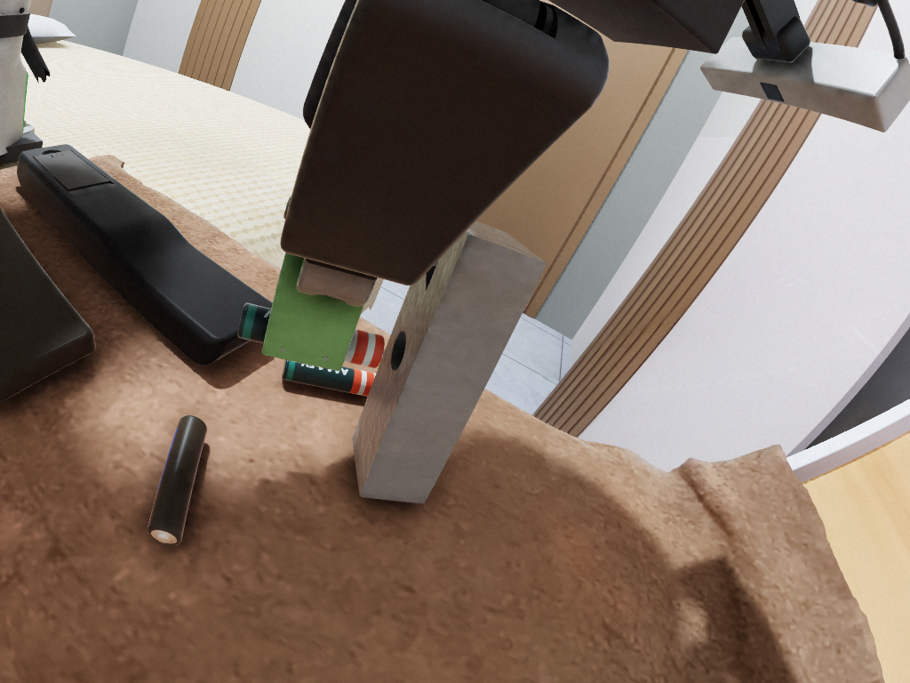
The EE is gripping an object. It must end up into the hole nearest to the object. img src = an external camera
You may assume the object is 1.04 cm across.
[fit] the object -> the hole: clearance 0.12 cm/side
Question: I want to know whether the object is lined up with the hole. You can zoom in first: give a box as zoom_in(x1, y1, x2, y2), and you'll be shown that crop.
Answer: zoom_in(330, 310, 430, 410)
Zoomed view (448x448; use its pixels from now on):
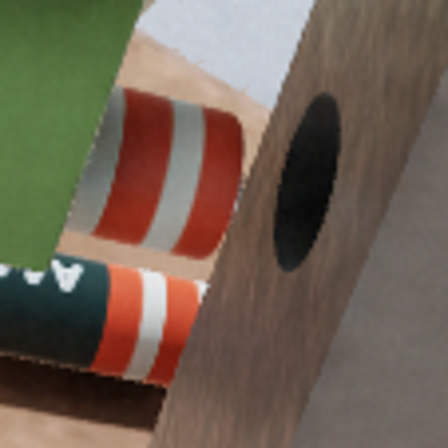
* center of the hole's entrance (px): (306, 181)
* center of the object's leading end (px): (236, 191)
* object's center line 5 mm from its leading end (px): (168, 175)
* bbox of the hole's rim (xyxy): [273, 92, 340, 272]
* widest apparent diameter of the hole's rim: 184 px
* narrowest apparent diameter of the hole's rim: 53 px
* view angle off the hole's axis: 73 deg
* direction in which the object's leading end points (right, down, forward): [0.89, 0.22, 0.40]
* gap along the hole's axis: 4 mm
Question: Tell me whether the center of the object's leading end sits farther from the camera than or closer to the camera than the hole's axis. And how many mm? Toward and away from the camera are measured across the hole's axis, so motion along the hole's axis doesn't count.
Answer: farther, 1 mm
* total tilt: 0 deg
